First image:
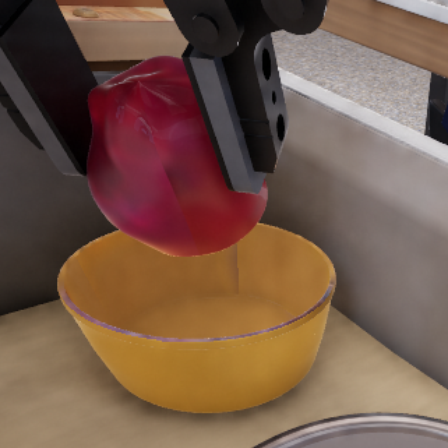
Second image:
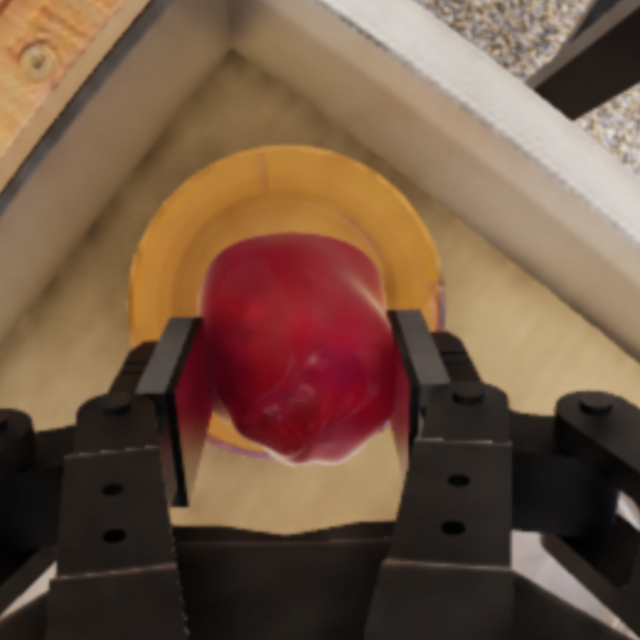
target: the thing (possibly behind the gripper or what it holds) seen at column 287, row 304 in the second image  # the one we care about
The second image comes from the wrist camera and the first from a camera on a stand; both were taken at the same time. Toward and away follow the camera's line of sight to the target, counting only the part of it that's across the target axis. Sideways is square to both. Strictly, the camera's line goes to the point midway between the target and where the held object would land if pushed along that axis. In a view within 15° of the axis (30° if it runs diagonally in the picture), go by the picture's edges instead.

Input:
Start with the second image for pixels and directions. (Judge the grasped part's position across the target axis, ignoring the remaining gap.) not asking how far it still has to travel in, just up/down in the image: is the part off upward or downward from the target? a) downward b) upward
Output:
a
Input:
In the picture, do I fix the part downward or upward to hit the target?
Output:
Fix it upward in the picture.
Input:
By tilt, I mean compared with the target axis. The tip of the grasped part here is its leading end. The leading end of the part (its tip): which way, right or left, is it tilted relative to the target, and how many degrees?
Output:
Left, 6°
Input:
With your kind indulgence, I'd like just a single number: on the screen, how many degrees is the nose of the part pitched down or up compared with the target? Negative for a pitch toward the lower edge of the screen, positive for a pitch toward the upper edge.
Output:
+32°
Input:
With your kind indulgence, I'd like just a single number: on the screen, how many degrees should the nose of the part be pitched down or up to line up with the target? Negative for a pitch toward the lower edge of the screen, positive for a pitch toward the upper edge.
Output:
-32°
